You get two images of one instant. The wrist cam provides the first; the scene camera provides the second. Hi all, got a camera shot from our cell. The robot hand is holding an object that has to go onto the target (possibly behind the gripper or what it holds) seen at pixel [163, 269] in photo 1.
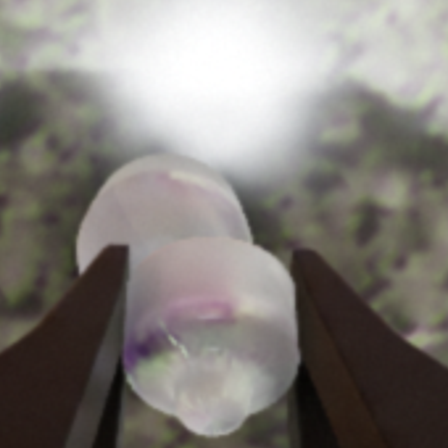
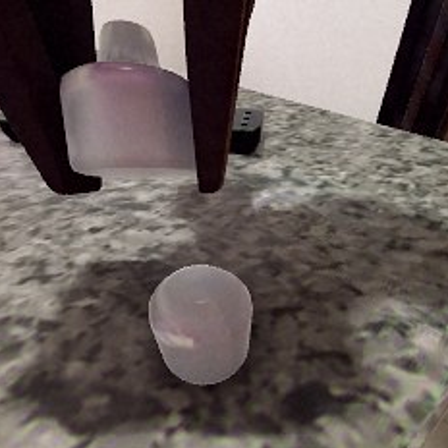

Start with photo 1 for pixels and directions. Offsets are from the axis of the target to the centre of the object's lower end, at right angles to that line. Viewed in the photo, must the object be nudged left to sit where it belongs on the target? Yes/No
Yes
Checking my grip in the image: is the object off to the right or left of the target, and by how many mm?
Right, 6.8 mm
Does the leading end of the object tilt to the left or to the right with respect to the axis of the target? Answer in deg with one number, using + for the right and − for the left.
-1
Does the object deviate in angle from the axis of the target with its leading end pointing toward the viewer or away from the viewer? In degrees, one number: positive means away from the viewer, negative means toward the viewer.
-28
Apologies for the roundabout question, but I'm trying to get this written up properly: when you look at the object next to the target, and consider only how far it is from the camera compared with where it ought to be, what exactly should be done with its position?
Move it farther from the camera
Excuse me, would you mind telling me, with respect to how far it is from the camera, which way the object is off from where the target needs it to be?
Too near the camera
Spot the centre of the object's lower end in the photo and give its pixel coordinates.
(209, 296)
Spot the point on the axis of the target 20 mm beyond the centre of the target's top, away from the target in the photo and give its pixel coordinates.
(160, 307)
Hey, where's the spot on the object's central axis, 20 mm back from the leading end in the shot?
(212, 412)
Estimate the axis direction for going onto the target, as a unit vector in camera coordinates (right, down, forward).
[-0.02, 0.00, 1.00]
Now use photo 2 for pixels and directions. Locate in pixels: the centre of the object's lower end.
(142, 174)
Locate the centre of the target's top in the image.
(198, 282)
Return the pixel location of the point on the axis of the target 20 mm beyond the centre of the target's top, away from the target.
(189, 214)
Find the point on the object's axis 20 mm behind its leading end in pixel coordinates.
(127, 37)
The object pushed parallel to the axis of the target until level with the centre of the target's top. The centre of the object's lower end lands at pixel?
(169, 296)
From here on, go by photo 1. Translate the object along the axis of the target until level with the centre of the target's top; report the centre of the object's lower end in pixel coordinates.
(206, 238)
